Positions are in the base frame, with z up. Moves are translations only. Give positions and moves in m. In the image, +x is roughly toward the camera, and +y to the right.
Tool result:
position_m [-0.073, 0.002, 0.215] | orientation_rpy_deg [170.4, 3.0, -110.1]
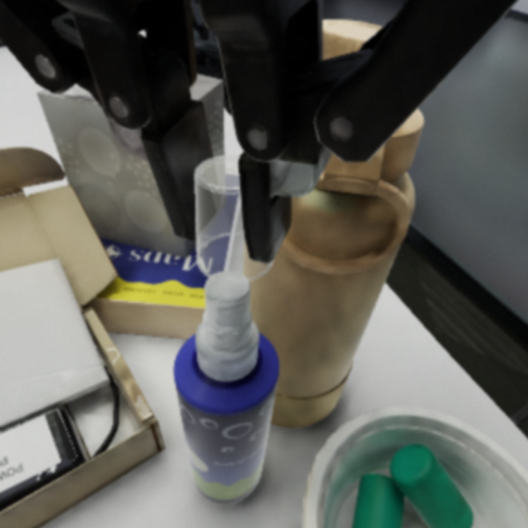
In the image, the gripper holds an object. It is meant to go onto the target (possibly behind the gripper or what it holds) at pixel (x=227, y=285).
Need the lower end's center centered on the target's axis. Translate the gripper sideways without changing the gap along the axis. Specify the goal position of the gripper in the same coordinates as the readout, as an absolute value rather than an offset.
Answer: [-0.073, -0.001, 0.215]
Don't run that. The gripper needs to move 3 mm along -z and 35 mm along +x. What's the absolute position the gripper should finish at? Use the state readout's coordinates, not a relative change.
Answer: [-0.038, 0.002, 0.212]
